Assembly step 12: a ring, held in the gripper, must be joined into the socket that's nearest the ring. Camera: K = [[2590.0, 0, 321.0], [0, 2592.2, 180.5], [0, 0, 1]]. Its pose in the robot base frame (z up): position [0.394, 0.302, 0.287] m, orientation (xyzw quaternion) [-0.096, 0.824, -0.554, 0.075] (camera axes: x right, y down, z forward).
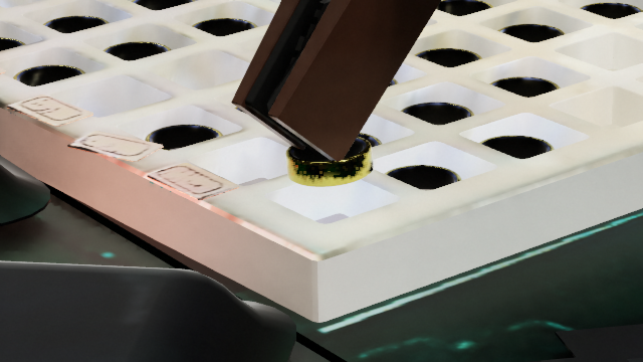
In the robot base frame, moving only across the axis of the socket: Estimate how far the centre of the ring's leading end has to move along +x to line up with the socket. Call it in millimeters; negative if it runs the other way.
-0.4

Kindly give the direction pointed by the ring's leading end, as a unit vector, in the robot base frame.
[-0.08, 0.02, -1.00]

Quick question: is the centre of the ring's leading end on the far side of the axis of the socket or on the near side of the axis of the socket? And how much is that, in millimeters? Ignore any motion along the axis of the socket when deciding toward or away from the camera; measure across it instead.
far side, 0.1 mm

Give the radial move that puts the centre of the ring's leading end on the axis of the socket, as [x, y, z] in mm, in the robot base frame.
[-0.4, 0.1, 0.0]

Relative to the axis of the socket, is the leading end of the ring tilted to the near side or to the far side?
near side

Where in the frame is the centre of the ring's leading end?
[330, 172]

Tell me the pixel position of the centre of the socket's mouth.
[332, 197]

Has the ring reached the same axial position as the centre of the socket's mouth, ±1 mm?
no

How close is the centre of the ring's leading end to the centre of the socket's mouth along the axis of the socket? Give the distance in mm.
7.1 mm

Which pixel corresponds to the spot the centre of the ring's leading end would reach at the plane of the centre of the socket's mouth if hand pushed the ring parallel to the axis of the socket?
[331, 197]
